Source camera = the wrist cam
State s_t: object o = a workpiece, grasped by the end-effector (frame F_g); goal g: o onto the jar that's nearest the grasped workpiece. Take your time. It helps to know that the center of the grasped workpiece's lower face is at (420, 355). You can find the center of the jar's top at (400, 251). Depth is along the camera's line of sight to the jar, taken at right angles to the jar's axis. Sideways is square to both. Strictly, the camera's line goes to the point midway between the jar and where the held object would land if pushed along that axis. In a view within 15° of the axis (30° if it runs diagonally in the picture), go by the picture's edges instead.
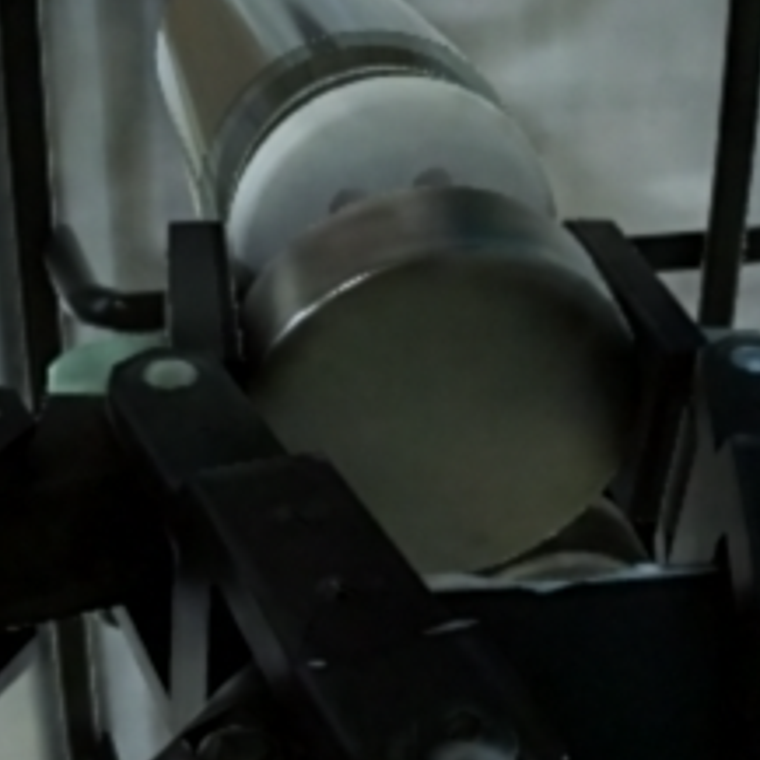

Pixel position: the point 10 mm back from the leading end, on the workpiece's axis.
(437, 408)
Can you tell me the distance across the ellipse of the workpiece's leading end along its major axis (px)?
386
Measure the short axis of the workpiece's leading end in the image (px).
312
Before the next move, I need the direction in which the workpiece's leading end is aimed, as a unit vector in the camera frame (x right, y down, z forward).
[-0.03, -0.46, 0.89]
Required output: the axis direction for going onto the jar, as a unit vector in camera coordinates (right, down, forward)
[-0.08, -0.35, 0.93]
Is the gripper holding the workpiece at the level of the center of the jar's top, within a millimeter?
no
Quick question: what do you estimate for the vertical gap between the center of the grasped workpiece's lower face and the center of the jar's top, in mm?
10
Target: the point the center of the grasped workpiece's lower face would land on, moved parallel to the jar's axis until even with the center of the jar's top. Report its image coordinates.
(399, 316)
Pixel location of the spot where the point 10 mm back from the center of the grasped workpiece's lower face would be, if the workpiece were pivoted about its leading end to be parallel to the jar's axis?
(443, 399)
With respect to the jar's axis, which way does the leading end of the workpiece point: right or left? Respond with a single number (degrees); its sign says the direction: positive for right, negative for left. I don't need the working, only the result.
6
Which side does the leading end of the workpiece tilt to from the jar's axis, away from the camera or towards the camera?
towards
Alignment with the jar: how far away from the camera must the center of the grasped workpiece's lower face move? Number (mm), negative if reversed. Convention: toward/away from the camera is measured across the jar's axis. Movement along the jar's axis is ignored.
-7
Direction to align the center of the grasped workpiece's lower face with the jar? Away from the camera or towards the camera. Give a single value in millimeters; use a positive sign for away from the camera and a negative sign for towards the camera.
-7
